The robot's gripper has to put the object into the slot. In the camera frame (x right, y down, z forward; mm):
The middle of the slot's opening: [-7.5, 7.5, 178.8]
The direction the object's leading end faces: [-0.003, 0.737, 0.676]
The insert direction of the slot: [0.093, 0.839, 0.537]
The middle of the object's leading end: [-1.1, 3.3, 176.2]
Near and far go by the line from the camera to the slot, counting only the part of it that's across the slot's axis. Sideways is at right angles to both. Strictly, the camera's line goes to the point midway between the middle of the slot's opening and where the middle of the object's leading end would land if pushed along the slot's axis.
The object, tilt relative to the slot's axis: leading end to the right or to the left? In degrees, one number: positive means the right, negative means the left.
-4

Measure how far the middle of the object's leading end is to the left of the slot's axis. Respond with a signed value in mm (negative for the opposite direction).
-7

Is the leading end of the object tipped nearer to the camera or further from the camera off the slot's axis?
further
